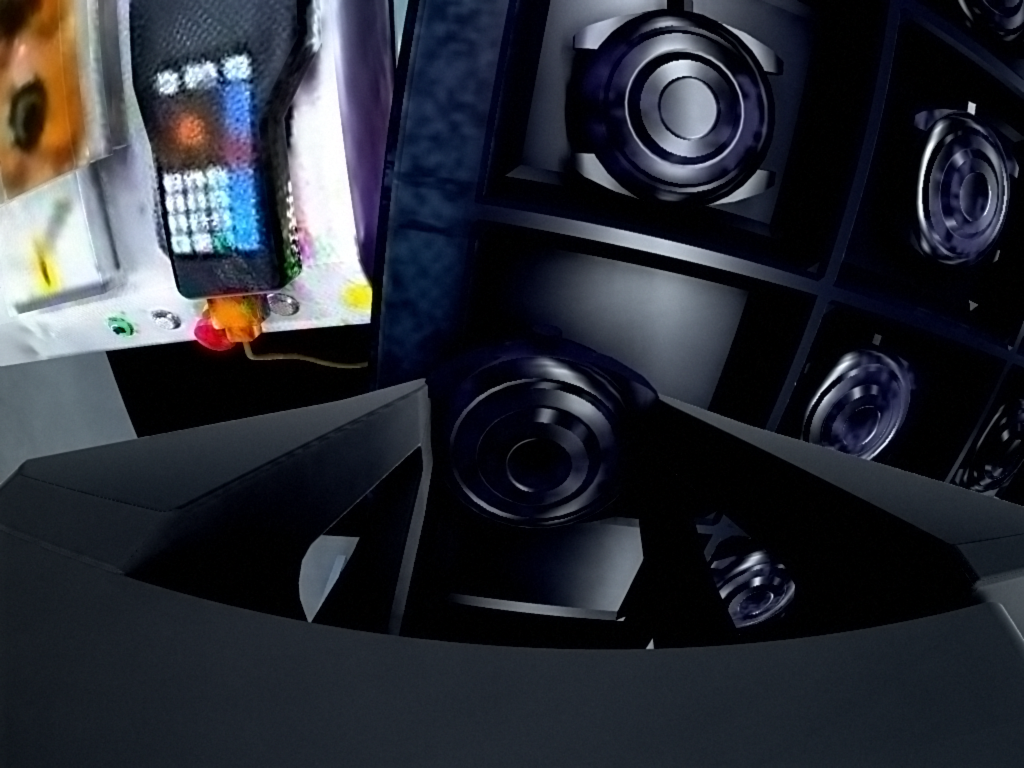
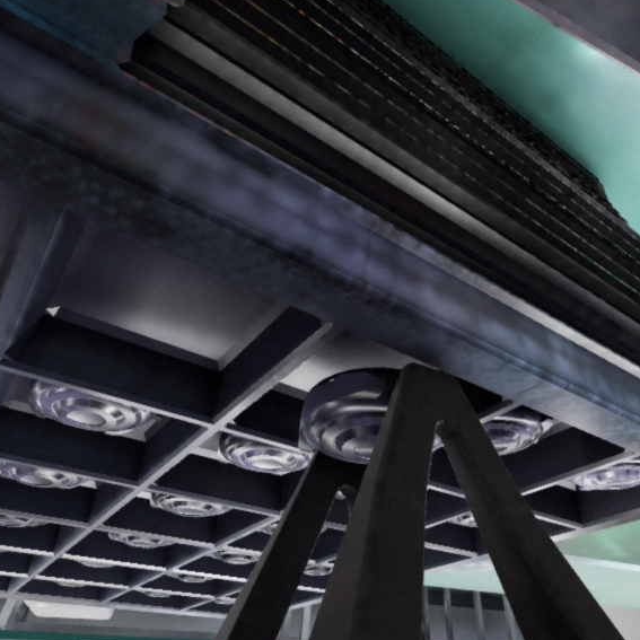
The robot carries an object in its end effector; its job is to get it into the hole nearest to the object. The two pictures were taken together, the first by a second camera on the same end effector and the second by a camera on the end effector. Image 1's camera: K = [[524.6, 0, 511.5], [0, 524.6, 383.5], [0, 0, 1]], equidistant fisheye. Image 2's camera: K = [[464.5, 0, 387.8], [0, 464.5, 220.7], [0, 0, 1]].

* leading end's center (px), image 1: [537, 426]
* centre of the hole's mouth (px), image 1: [621, 400]
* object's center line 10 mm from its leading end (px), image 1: [537, 457]
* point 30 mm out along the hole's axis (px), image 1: [649, 497]
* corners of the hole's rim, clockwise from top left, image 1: [473, 220], [815, 296], [716, 525], [437, 490]
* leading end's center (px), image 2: [377, 402]
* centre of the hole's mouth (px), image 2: [363, 414]
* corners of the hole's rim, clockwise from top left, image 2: [223, 427], [345, 330], [514, 401], [375, 469]
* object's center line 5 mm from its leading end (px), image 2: [377, 420]
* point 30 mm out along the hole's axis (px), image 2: [359, 529]
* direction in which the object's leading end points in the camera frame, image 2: [-0.01, -0.67, 0.74]
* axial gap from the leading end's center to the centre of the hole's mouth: 4.1 mm
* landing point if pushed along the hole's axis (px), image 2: [377, 388]
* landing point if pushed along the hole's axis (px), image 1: [537, 416]
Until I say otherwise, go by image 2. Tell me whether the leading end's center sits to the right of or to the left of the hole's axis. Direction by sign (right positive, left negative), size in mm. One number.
4.0
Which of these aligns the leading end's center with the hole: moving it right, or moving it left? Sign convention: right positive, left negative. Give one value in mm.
-4.0
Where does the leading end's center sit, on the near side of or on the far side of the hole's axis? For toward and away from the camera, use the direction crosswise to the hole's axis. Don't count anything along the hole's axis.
near side
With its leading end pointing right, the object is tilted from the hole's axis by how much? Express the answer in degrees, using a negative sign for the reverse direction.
0
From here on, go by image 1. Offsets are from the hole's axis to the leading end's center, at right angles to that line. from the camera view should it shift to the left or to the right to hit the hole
to the right
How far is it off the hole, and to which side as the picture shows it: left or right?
17.2 mm to the left
